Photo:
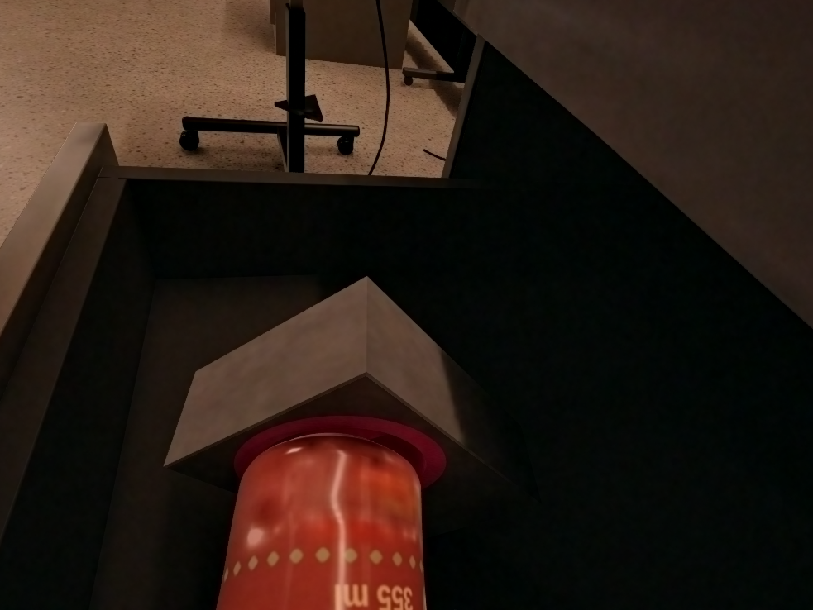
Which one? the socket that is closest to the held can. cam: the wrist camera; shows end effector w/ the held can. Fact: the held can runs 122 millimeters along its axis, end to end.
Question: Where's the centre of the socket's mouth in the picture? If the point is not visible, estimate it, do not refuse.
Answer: [343, 469]
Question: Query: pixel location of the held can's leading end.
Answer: [335, 463]
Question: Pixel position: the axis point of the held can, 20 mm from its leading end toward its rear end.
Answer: [331, 517]
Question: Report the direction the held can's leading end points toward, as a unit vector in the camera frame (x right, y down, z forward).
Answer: [-0.07, -0.70, 0.71]
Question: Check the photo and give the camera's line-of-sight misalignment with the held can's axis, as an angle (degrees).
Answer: 65
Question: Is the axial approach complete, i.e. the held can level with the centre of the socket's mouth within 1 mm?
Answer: Yes
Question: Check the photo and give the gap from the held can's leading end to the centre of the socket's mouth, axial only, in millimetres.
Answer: 0.1
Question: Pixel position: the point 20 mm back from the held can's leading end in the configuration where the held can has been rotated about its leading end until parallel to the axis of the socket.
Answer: [332, 517]
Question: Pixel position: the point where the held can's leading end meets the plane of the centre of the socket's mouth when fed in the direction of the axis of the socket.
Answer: [335, 462]
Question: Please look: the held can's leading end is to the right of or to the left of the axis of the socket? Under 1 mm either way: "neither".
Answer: Left
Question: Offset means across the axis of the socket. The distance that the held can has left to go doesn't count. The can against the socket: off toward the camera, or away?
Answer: toward the camera
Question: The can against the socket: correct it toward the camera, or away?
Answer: away
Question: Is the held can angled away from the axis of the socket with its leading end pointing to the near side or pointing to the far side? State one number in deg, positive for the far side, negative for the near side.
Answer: 0
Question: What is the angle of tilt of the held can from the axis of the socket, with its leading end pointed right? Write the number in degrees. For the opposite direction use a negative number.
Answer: 0
